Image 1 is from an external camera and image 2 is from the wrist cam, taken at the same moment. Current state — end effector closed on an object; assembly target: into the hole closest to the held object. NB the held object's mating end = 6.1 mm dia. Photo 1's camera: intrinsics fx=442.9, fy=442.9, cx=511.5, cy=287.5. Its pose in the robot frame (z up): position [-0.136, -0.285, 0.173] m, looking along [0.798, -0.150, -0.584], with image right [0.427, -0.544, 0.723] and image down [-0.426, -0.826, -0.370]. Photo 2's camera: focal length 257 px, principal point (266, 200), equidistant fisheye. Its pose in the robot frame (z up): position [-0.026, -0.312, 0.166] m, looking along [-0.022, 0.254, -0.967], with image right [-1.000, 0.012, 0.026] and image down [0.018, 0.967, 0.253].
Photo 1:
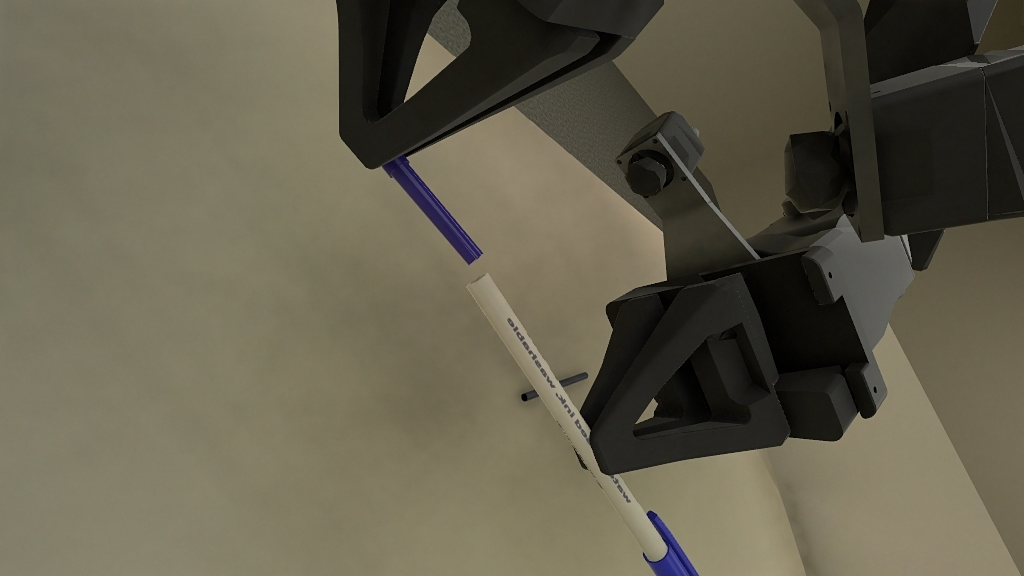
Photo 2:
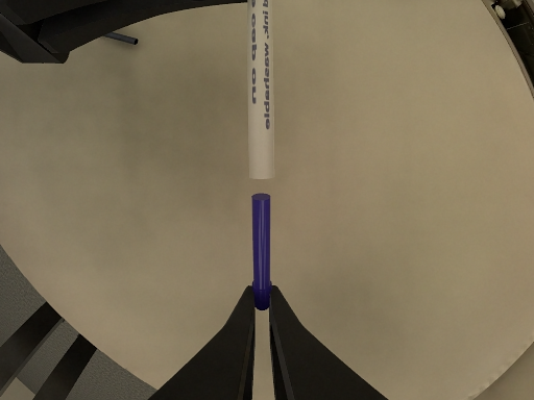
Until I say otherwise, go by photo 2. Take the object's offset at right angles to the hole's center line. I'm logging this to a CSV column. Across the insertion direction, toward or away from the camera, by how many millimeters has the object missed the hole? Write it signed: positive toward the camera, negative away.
3.9

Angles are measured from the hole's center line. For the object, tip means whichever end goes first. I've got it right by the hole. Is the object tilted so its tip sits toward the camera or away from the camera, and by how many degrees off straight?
Tip toward the camera, 9°
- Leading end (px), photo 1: (476, 259)
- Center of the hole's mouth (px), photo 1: (476, 279)
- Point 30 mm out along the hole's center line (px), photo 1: (423, 199)
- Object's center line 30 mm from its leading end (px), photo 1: (413, 185)
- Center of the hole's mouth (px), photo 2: (261, 177)
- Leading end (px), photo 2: (261, 196)
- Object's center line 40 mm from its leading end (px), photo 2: (262, 290)
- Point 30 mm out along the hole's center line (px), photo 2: (263, 259)
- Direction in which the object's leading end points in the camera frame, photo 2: [0.00, -0.92, -0.40]
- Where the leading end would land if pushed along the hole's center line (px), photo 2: (260, 179)
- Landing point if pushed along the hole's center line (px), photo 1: (486, 274)
